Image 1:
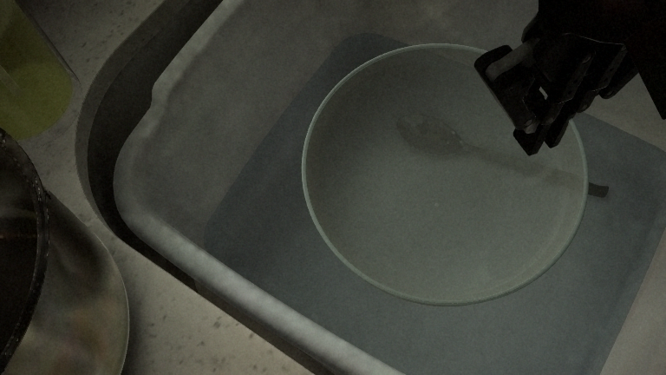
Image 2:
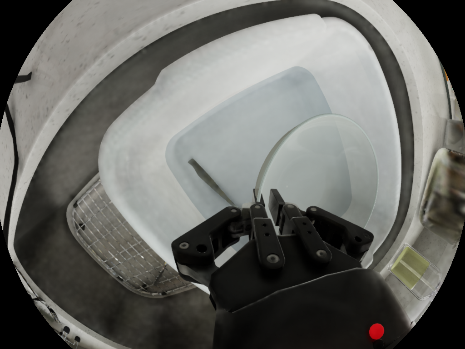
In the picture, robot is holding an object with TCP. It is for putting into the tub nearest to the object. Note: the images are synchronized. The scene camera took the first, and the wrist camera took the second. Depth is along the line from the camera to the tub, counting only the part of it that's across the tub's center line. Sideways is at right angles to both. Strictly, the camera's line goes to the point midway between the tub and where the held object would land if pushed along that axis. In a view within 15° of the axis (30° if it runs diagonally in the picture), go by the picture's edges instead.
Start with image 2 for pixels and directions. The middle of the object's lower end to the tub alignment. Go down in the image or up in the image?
Down
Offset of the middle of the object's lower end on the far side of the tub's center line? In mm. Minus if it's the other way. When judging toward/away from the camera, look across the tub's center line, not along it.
0
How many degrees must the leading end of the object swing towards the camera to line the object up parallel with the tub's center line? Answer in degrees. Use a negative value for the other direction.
4
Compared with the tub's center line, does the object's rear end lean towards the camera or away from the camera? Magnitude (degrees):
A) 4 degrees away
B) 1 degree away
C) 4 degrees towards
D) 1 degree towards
C
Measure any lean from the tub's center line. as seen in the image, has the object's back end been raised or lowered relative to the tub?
it's been raised.
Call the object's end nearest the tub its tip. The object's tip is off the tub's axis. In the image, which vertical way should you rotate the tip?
Up
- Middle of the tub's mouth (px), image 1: (434, 200)
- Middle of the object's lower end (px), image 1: (433, 200)
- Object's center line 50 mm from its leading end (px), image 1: (440, 173)
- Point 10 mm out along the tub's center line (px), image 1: (435, 194)
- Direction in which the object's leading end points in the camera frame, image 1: [0.05, 0.38, 0.93]
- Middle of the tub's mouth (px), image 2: (290, 188)
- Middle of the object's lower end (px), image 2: (304, 187)
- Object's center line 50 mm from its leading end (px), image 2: (326, 197)
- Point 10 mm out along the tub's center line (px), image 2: (293, 190)
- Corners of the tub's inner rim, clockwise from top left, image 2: (148, 152), (309, 57), (358, 205), (261, 278)
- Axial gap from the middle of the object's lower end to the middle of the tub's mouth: 25 mm
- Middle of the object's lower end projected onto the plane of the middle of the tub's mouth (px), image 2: (295, 181)
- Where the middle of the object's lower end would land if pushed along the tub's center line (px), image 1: (433, 215)
